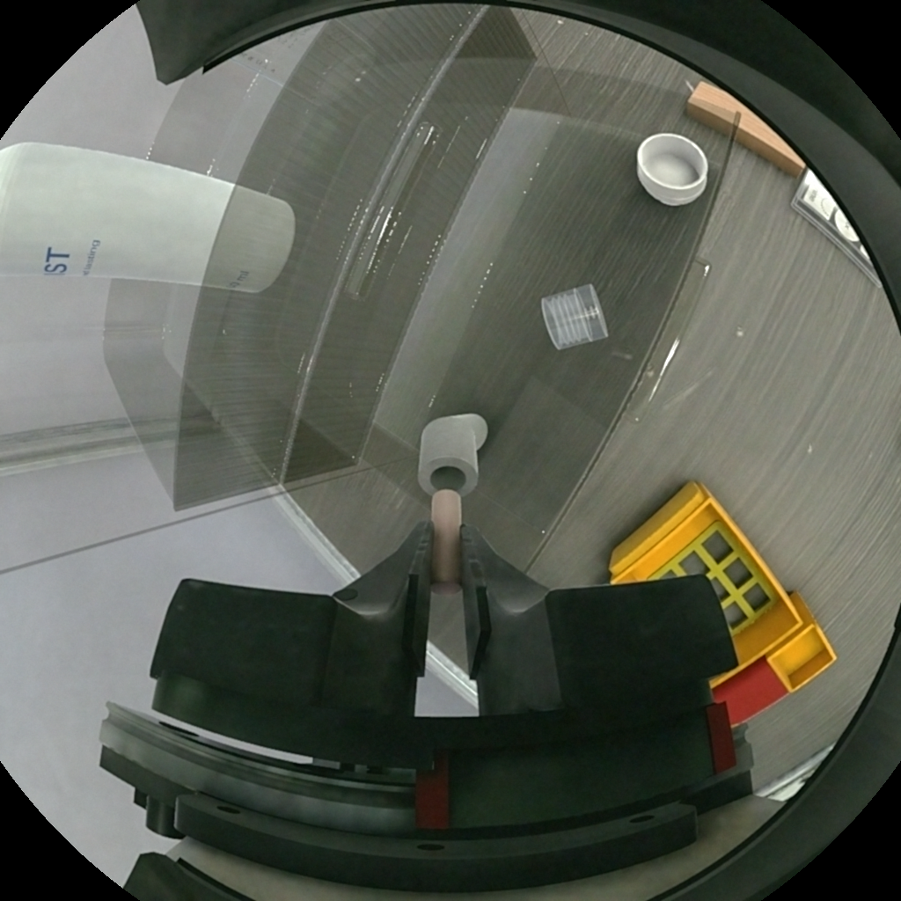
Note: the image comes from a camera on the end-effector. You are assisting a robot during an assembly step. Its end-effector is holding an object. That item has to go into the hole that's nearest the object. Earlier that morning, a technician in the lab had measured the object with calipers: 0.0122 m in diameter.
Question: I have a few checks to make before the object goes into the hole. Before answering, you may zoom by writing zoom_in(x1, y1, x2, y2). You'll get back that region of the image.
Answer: zoom_in(350, 420, 500, 570)
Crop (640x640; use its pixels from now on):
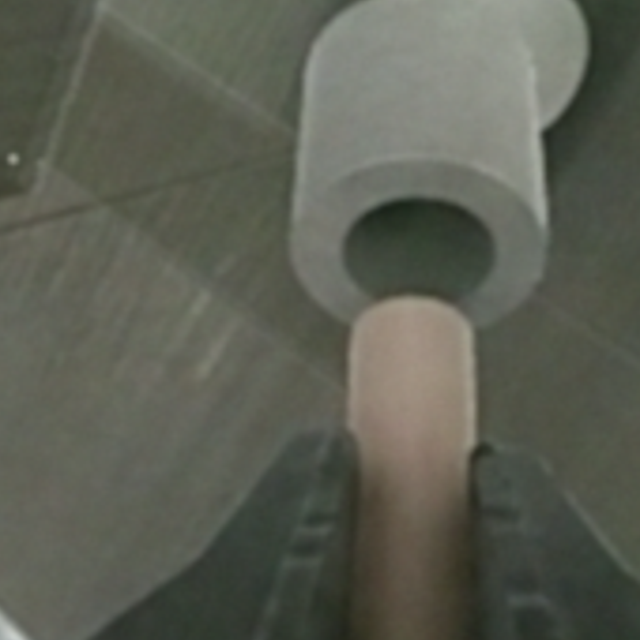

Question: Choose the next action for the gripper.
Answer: Swing the object's back end 2° to the near side, pivoting on its leading end. Then slide it straight in.

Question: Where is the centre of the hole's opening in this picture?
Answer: (418, 254)

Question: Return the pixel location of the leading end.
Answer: (411, 337)

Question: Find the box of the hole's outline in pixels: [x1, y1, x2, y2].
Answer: [341, 196, 497, 308]

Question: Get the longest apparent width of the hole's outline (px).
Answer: 156

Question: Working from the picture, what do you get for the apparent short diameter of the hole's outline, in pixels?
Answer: 111

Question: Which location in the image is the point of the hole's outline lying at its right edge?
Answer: (497, 254)

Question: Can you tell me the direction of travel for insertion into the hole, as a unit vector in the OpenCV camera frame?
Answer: [0.00, -0.64, 0.77]

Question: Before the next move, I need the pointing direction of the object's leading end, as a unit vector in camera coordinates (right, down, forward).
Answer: [0.00, -0.67, 0.74]

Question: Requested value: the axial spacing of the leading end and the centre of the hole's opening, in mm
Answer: 13

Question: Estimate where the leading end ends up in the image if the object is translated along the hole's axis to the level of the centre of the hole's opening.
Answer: (412, 250)
